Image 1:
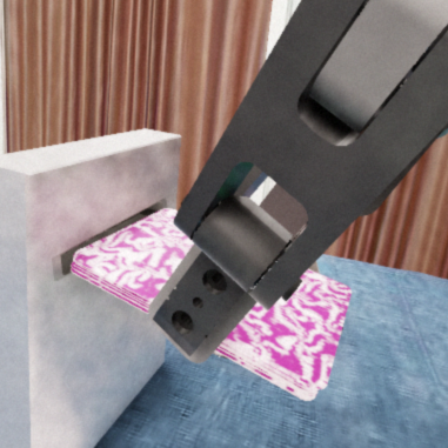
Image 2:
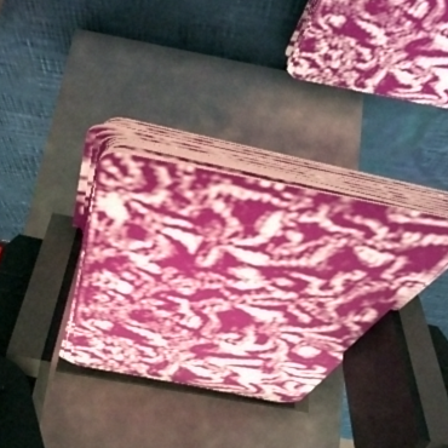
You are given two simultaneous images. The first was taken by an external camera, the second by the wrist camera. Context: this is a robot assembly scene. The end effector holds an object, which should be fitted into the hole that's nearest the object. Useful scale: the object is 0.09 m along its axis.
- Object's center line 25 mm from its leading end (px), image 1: [175, 257]
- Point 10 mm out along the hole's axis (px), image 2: [177, 362]
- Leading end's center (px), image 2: [174, 372]
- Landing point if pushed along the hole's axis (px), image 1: [121, 230]
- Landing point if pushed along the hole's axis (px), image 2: [173, 373]
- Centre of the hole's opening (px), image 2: [172, 371]
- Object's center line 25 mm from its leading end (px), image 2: [196, 335]
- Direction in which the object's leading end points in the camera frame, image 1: [-0.88, -0.33, 0.33]

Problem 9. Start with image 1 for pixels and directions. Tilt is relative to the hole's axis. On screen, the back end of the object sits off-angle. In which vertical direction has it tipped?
Down
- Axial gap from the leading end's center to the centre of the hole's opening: 1.6 mm
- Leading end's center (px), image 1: [124, 231]
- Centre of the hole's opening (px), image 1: [121, 231]

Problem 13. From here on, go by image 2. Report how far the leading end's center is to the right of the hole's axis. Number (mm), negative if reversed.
0.3
